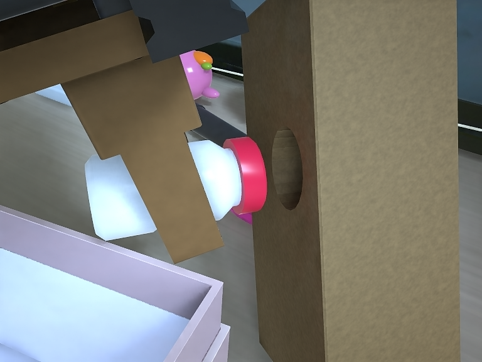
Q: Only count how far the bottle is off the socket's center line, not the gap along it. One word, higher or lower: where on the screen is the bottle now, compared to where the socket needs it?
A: lower

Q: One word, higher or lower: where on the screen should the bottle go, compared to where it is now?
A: higher

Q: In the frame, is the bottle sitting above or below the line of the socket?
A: Below

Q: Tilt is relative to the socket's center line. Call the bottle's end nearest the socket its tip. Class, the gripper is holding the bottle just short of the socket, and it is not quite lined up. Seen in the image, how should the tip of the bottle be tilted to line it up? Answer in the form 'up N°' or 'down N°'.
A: down 4°

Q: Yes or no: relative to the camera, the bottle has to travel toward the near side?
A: No
